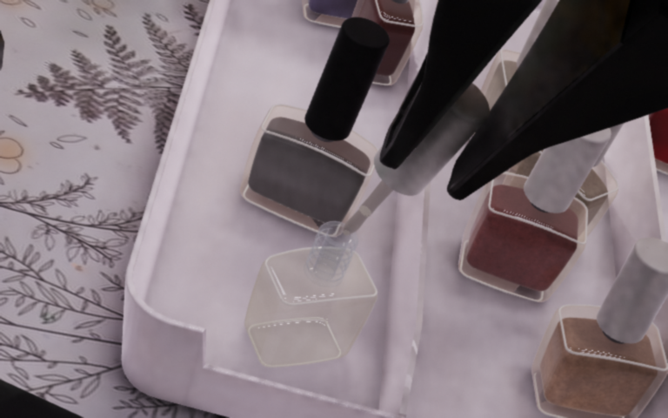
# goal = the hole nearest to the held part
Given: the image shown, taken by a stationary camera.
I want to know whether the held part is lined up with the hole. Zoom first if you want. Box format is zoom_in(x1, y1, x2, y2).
zoom_in(270, 110, 420, 260)
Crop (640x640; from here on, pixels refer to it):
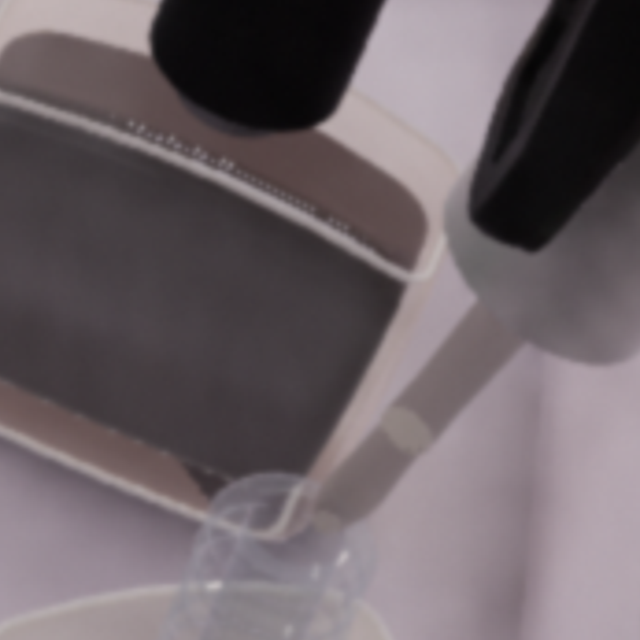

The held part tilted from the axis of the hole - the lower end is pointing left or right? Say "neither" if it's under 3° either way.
left

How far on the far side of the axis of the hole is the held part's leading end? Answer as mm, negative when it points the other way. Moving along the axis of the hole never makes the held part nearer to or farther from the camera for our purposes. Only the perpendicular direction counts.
0

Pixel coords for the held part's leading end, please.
(326, 522)

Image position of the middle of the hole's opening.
(296, 529)

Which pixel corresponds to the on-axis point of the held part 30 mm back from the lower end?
(576, 235)

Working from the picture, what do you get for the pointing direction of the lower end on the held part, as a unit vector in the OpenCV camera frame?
[-0.50, 0.59, 0.64]

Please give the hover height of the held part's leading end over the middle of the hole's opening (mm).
2 mm

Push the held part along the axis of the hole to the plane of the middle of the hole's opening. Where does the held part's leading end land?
(318, 540)

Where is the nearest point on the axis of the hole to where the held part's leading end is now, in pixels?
(304, 511)
